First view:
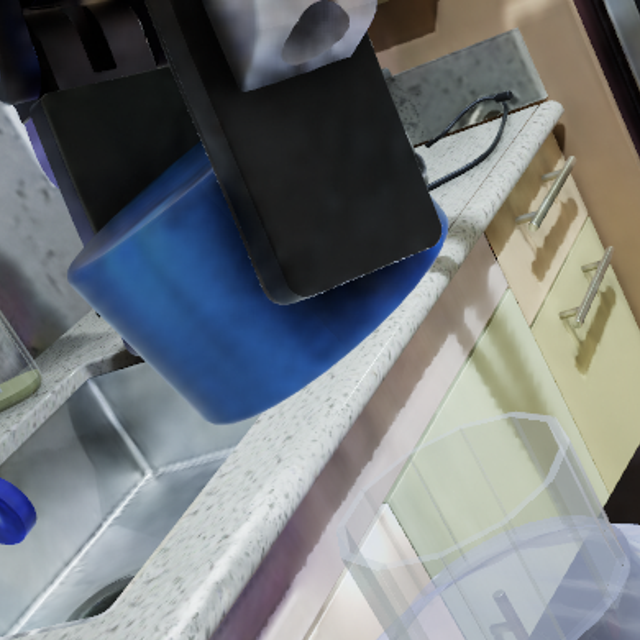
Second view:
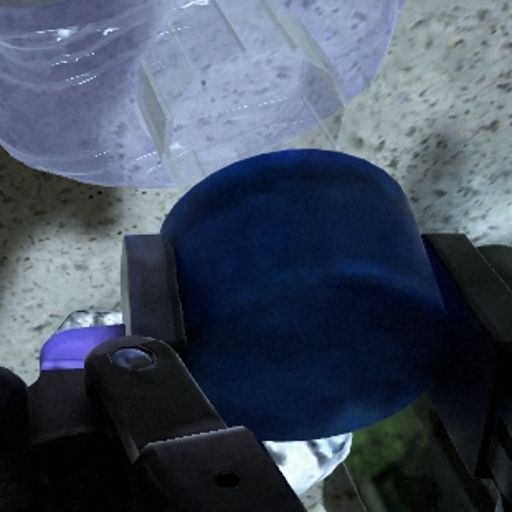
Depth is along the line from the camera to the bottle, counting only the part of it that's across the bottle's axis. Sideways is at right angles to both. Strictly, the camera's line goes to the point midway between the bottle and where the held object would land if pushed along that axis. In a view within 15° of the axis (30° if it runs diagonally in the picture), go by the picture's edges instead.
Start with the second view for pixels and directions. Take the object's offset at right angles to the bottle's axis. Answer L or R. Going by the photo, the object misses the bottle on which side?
L
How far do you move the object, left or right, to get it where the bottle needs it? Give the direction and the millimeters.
5 mm right
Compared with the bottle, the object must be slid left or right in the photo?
Right
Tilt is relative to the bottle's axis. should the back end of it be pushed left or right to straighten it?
right
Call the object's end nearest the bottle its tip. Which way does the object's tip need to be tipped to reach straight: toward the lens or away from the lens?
Away from the lens, by 6°.
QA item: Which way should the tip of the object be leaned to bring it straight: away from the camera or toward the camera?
The tip should be leaned 6° away from the camera.
